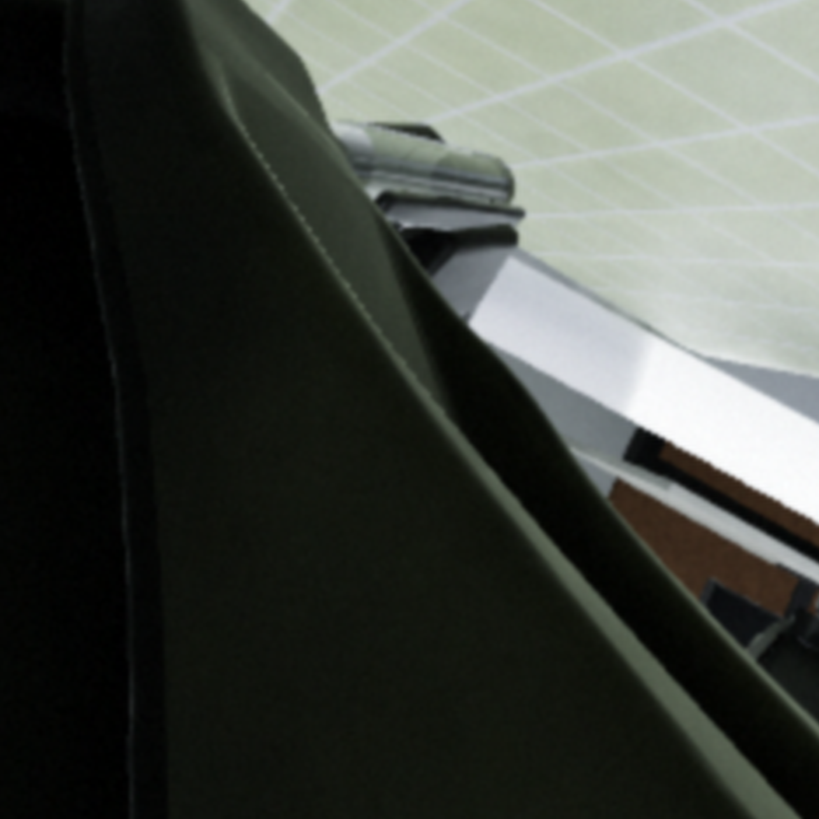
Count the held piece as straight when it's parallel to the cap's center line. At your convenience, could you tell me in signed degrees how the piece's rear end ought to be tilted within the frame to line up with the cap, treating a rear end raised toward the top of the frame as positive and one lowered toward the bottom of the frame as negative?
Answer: -4°
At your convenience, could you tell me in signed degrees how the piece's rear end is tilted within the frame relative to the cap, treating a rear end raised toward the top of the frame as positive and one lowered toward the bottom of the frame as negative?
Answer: +4°
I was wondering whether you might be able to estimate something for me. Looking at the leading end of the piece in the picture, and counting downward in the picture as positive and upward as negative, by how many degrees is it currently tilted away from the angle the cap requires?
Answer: +4°
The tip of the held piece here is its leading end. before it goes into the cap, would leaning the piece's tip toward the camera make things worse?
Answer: no
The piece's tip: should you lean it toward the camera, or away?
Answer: toward
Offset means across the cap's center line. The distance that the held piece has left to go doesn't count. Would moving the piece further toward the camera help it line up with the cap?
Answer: No
